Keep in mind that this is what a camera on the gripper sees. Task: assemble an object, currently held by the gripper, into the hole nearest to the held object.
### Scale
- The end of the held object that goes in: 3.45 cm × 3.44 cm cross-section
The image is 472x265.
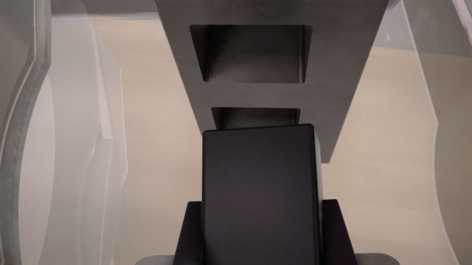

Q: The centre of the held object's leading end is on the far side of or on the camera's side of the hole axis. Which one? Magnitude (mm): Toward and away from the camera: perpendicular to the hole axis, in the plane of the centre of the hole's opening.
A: Far side, 8 mm
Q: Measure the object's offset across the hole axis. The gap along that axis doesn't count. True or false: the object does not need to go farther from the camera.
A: True
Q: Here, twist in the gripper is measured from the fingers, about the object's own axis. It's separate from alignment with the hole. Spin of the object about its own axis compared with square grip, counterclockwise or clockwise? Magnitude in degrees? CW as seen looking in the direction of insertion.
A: Counterclockwise, 9.5°
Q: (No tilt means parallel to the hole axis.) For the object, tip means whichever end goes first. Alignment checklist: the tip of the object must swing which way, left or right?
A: right
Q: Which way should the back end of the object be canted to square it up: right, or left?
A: It should be canted left.
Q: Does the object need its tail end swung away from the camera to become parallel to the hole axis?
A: No
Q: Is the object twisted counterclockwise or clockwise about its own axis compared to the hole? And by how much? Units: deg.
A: Counterclockwise, 9.0°
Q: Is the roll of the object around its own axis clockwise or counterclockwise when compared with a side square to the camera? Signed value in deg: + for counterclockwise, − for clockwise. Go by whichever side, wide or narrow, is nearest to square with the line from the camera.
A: +9.1
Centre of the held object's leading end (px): (265, 137)
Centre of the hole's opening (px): (252, 56)
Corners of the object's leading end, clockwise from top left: (201, 129), (313, 122), (320, 143), (227, 148)
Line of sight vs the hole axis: 59.5°
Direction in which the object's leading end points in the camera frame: [-0.02, -0.98, 0.21]
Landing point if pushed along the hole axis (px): (267, 68)
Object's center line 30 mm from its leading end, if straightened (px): (262, 228)
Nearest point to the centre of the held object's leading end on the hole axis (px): (249, 127)
